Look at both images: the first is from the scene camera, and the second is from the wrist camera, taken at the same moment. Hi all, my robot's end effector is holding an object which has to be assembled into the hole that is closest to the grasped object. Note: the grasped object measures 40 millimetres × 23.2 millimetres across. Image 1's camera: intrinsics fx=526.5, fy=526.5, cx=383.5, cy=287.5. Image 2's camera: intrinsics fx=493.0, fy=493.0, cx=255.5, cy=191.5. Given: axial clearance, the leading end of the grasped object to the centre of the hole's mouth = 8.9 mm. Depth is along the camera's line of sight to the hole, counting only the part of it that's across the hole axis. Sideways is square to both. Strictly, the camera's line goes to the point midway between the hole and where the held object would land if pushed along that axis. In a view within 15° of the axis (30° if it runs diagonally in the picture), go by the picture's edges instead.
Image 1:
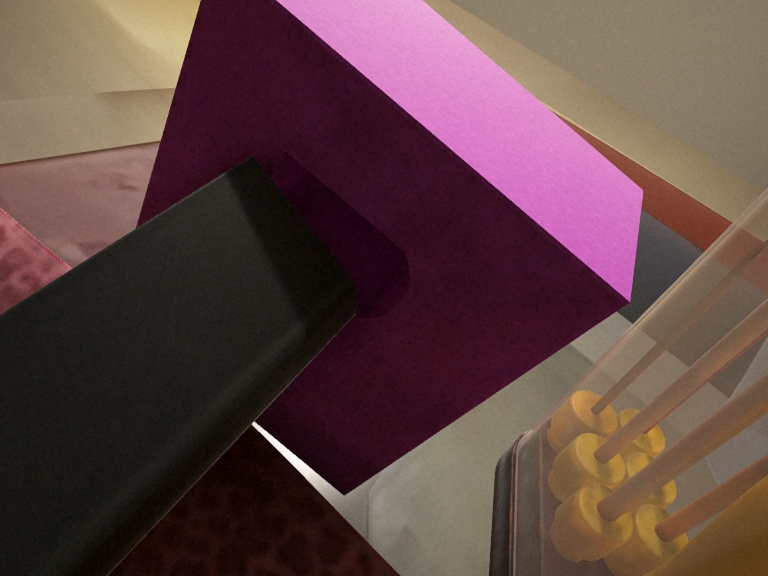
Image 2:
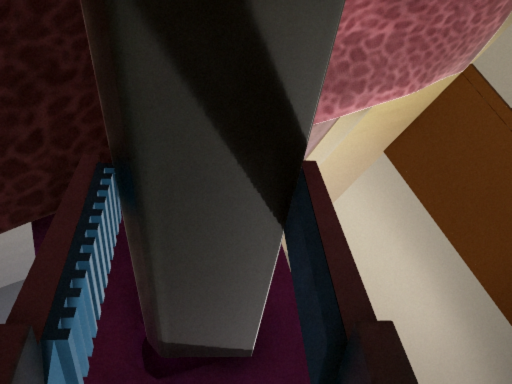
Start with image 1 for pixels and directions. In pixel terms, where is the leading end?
(292, 250)

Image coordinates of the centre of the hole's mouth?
(332, 246)

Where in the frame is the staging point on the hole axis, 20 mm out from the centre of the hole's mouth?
(286, 290)

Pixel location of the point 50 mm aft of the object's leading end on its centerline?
(97, 413)

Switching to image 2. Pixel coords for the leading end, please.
(199, 328)

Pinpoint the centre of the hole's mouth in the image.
(186, 337)

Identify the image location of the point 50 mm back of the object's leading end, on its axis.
(201, 265)

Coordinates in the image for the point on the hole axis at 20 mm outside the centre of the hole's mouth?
(185, 330)

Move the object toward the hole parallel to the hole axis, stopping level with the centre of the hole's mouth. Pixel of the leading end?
(199, 331)

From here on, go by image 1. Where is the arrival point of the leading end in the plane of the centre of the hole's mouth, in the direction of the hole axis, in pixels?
(312, 232)

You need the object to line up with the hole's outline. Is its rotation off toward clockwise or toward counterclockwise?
It's off toward clockwise.

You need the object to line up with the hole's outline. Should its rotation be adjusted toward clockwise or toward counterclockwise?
It should be adjusted toward counterclockwise.

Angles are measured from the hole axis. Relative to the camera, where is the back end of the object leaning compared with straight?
Away from the camera

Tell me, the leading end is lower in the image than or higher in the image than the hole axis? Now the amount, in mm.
Higher, 5.5 mm

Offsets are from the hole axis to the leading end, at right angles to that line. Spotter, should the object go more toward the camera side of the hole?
Yes

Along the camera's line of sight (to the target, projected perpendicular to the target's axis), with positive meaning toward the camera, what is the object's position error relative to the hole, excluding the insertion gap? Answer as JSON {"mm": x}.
{"mm": -1.9}

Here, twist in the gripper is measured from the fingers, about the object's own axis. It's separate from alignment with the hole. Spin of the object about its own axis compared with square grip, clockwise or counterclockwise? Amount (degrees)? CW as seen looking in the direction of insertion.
0 deg
